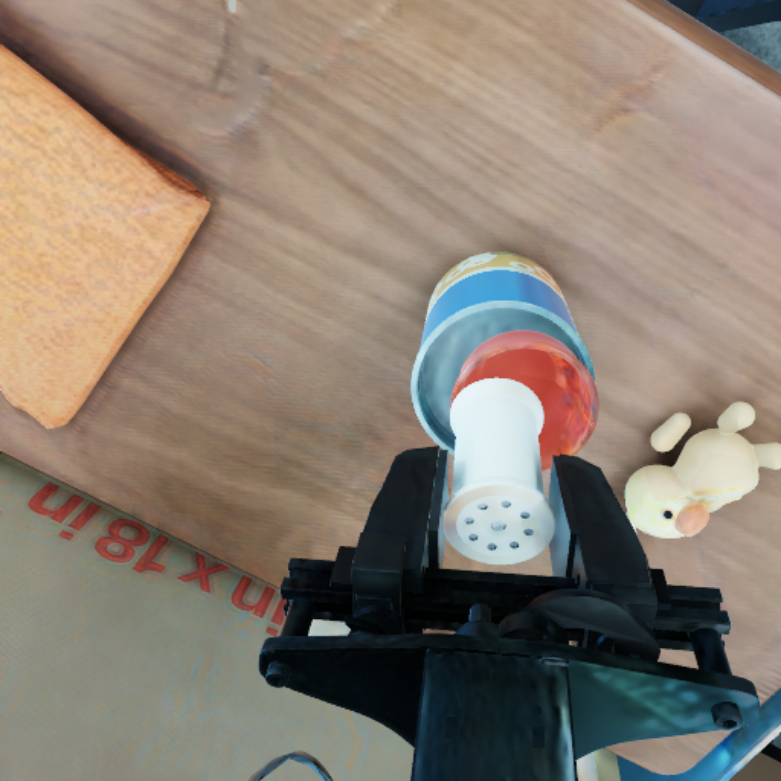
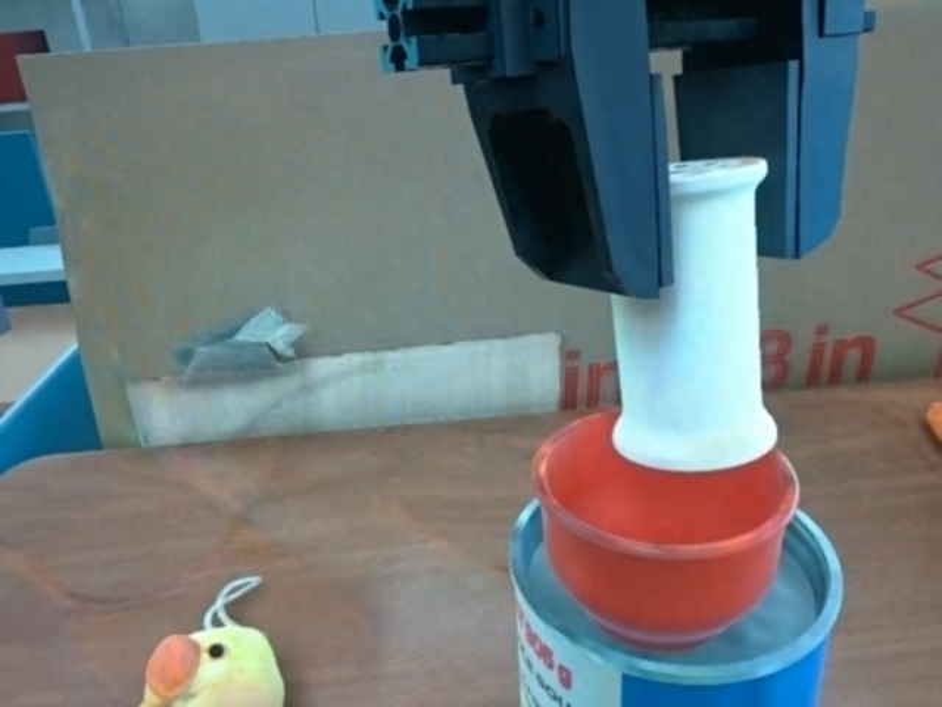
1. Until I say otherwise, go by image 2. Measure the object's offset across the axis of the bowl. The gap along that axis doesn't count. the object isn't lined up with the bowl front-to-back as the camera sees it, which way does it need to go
forward, toward the camera

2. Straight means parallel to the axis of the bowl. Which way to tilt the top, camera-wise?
Toward the camera.

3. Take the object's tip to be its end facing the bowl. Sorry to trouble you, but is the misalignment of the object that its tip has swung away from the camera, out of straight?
No

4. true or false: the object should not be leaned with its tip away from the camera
false

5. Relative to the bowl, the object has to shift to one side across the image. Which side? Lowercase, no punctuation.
left

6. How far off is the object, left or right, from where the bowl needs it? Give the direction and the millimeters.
5.4 mm right

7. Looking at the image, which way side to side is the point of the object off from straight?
Right

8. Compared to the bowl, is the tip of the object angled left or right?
Right.
